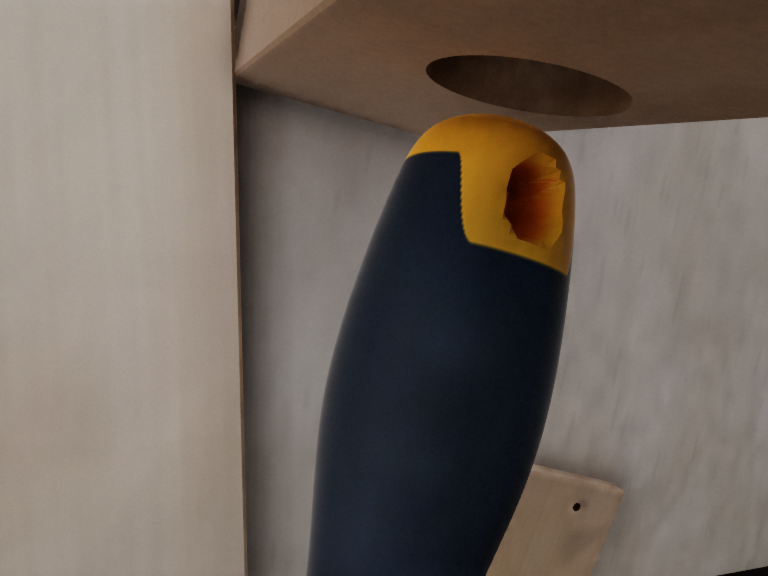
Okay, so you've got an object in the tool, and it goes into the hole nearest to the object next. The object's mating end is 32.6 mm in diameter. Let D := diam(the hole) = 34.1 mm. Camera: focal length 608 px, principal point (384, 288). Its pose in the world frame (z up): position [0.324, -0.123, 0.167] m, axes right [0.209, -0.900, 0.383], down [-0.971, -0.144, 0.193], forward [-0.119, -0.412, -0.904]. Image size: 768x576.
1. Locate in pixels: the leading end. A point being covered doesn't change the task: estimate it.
(500, 126)

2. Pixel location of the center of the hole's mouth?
(525, 89)

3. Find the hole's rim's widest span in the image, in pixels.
210

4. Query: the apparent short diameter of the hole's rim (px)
52

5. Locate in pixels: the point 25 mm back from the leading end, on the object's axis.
(464, 273)

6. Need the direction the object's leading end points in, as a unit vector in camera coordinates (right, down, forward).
[0.25, -0.97, 0.07]

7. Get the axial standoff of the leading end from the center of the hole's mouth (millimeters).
6.7

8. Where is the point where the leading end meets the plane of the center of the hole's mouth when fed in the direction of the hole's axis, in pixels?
(510, 85)

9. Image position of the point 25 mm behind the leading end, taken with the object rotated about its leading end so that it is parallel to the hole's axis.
(466, 275)

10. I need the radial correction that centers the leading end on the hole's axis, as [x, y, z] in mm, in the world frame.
[0.0, -2.5, 0.7]

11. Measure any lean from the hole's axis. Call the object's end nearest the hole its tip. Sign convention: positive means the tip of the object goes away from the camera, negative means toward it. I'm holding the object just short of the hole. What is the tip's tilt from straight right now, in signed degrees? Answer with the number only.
11

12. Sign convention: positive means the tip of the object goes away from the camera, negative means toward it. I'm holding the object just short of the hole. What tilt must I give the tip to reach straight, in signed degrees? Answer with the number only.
-11

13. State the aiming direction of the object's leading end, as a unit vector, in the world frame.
[0.98, -0.12, -0.16]

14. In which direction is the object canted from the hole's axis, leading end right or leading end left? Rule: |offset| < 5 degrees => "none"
none

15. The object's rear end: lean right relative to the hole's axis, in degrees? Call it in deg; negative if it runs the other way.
-1
